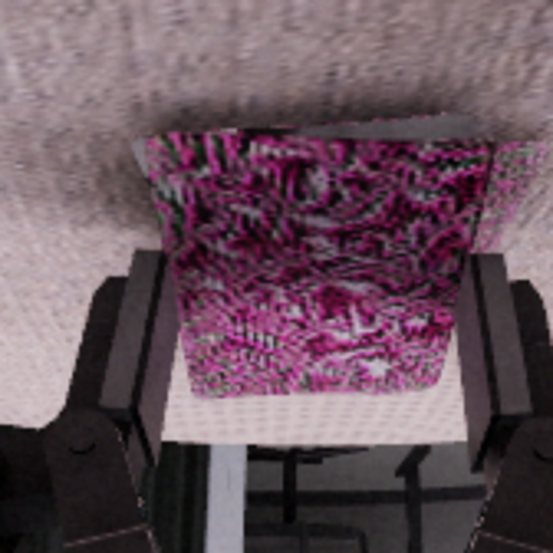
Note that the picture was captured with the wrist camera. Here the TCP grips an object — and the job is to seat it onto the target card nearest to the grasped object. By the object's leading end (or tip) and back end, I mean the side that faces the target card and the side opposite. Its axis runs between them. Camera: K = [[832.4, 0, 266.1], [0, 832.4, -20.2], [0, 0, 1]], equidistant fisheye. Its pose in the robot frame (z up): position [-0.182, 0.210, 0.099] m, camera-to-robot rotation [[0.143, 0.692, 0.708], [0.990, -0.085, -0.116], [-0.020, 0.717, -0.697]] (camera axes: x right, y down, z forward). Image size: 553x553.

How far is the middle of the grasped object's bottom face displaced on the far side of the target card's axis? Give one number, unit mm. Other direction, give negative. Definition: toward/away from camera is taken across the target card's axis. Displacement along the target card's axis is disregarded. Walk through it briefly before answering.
Leading end at [320, 287], target card at [323, 247]
Gap along the axis ≈ 8.8 mm
Pushed straight on, it lands at [319, 247]
Its miss has a component of 0.4 px nearer to the camera
Scale that way ≈ 2.13 px/mm
Offset = 0.4 / 2.13 = 0.2 mm
Answer: -0.2
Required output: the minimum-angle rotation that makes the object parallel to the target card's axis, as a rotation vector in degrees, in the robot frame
[2, 12, 0]
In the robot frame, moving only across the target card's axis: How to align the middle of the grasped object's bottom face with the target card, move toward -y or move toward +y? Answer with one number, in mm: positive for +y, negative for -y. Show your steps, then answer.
Move to the right ≈ 0.8 mm, along [0.08, 1.00, 0.00]
Move further from the camera ≈ 0.2 mm, along [1.00, -0.08, 0.00]
y: 0.8 × 1.0 + 0.2 × -0.08 = 0.8 mm
Answer: +0.8
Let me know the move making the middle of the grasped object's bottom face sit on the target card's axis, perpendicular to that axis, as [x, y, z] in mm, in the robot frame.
[0.2, 0.8, 0.0]
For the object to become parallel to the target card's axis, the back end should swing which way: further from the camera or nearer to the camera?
further
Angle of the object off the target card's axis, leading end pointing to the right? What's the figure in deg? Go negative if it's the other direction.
-1
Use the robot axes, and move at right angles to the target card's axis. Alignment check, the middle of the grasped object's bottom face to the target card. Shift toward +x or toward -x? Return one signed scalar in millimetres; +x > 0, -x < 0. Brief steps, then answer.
Move to the right ≈ 0.8 mm, along [0.08, 1.00, 0.00]
Move further from the camera ≈ 0.2 mm, along [1.00, -0.08, 0.00]
x: 0.8 × 0.08 + 0.2 × 1.0 = 0.3 mm
Answer: +0.3
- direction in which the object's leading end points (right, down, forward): [0.02, -0.56, 0.83]
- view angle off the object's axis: 55 degrees
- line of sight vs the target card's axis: 64 degrees
